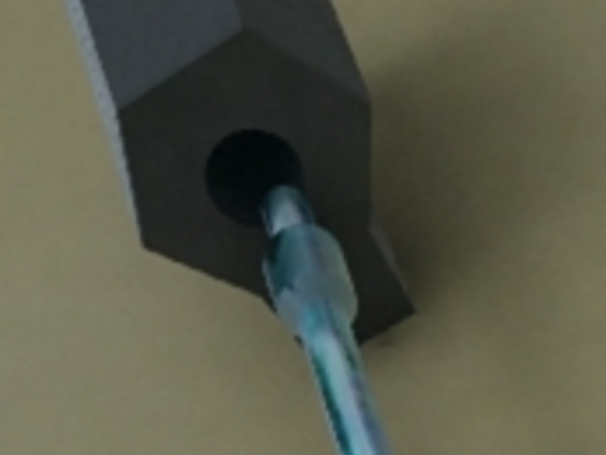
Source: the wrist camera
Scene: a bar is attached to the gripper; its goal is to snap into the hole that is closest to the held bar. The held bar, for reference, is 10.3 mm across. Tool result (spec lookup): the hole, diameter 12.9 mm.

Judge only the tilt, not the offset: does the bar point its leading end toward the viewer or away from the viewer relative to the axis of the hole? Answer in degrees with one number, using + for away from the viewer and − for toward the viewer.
-1

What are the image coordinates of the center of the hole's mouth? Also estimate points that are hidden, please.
(255, 180)

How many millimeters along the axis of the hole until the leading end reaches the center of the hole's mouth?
1.2 mm

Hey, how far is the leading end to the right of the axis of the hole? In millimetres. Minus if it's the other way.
2.5

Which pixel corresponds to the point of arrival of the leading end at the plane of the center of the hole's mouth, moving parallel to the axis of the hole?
(281, 197)

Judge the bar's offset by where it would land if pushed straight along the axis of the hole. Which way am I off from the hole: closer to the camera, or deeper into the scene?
Deeper into the scene.

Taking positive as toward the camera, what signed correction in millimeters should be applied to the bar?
+3.2 mm

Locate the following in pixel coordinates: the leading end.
(283, 203)

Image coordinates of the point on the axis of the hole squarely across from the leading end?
(258, 186)
